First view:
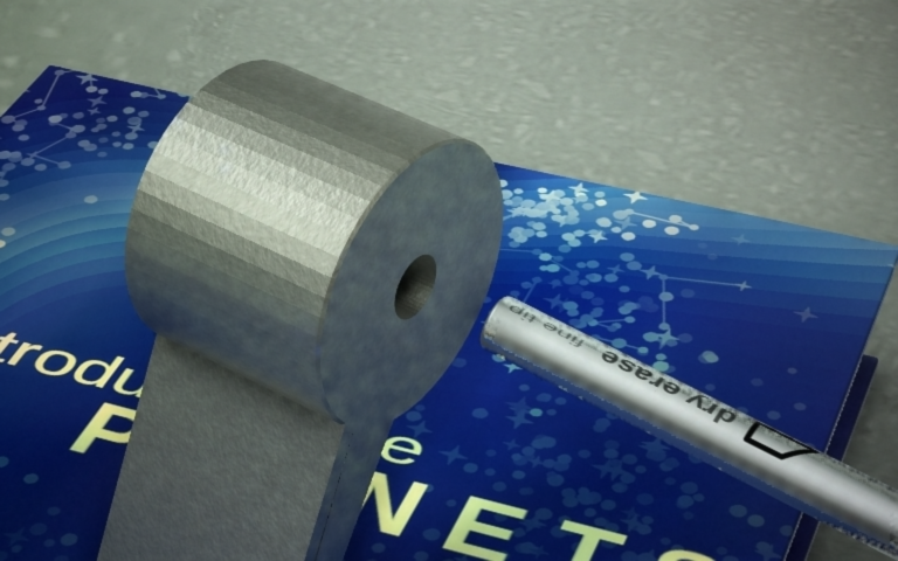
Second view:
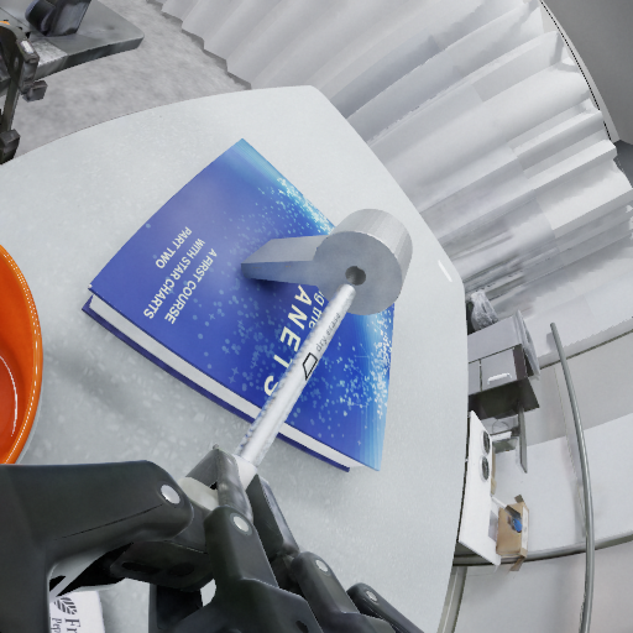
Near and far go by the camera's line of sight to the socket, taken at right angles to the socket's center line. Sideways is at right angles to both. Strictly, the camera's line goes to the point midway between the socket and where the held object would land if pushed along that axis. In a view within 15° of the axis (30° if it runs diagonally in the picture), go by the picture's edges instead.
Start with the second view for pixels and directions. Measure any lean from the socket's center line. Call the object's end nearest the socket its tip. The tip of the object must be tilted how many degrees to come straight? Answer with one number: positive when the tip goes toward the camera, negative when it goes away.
-9°
